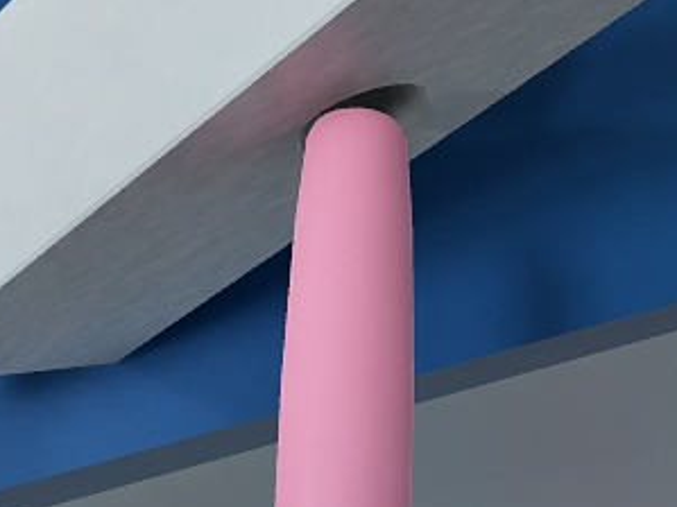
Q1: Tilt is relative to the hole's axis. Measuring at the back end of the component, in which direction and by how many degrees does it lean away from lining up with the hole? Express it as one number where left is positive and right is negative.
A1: +19°
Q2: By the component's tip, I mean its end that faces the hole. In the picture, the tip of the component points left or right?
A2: right
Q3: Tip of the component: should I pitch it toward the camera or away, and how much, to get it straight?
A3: Toward, 12°
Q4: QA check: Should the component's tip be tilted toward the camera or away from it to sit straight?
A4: The tip should be tilted 12° toward the camera.
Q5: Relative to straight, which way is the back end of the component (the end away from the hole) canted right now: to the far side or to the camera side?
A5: Camera side
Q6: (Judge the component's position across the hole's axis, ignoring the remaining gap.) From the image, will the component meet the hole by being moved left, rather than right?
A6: No
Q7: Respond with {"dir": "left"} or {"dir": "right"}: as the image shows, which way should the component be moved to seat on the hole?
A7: {"dir": "right"}
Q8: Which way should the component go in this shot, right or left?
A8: It should go right.
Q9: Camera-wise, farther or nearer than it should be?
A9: Nearer
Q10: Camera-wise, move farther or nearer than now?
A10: Farther
